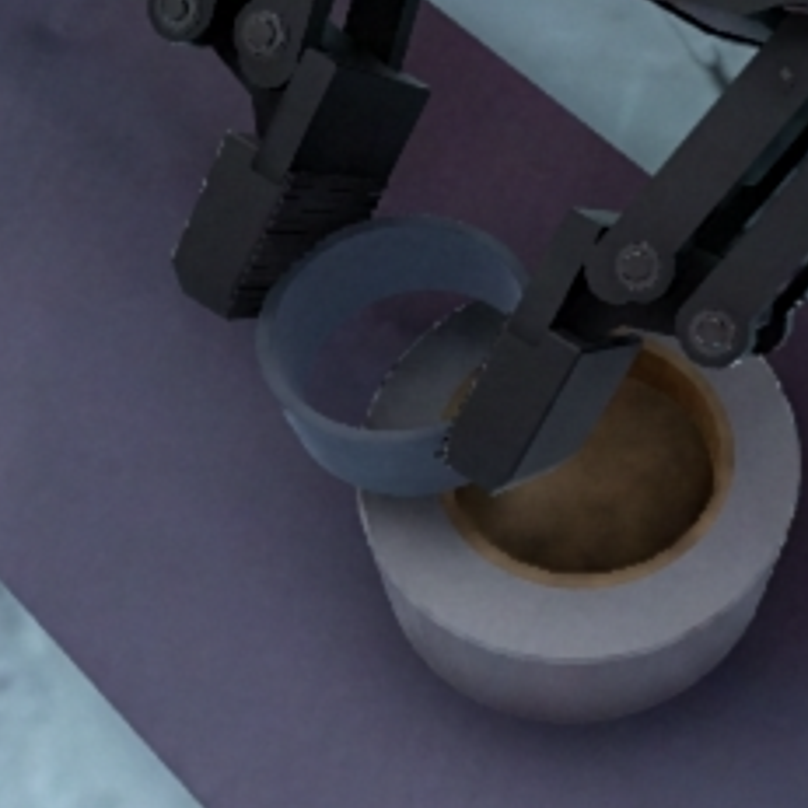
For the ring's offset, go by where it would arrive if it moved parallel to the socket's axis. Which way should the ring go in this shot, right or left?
It should go right.
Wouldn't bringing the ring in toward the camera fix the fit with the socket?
Yes
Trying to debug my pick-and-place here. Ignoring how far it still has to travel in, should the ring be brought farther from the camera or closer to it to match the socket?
Closer
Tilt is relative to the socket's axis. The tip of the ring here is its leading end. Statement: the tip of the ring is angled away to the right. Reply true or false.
true
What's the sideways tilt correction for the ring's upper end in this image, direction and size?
Right, 3°
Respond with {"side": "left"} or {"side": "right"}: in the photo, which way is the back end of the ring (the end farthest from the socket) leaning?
{"side": "left"}
